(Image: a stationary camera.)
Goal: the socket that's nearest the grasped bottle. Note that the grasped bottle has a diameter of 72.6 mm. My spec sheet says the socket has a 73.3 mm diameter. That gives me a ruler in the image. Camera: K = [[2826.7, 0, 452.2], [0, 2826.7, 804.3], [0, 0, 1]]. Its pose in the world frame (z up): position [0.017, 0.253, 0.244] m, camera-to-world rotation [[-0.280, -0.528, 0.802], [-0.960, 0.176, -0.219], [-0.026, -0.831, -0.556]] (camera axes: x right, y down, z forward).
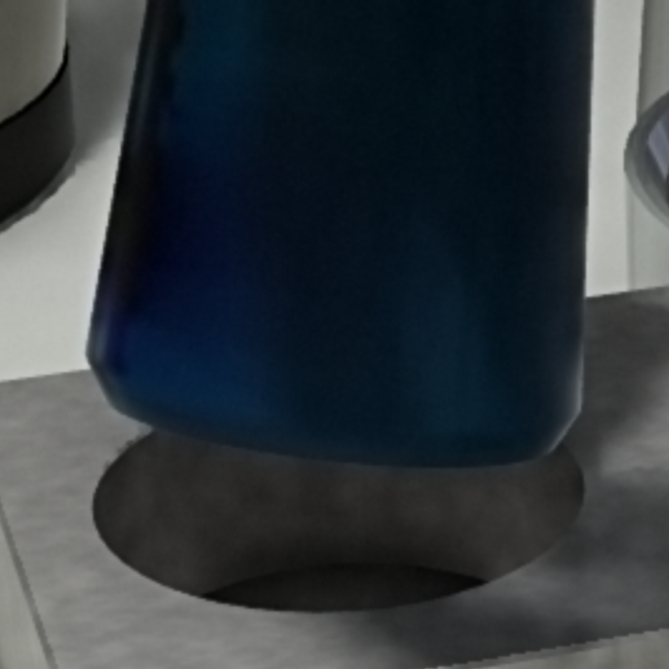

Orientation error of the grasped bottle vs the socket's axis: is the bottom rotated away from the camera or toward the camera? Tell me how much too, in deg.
Toward, 15 degrees
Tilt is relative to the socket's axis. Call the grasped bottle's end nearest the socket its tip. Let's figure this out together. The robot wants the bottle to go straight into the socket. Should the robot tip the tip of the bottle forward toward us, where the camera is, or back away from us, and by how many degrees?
Back away from us, 15 degrees.
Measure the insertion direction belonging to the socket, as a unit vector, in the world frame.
[0.00, 0.00, -1.00]
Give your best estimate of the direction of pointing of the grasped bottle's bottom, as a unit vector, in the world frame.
[-0.22, 0.21, -0.95]
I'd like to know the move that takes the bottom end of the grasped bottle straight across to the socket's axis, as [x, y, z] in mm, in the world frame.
[-0.2, -0.6, 0.0]
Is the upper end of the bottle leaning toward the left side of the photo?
No
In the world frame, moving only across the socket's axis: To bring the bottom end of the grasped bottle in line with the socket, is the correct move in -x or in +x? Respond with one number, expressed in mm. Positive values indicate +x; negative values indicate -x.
0
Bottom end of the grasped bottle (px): x=330, y=416
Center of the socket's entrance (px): x=338, y=490
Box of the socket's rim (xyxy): [93, 384, 585, 612]
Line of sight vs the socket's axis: 63 degrees
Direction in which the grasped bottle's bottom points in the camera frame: [-0.12, 0.94, 0.31]
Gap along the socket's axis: 12 mm
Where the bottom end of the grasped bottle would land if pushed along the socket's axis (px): x=334, y=490
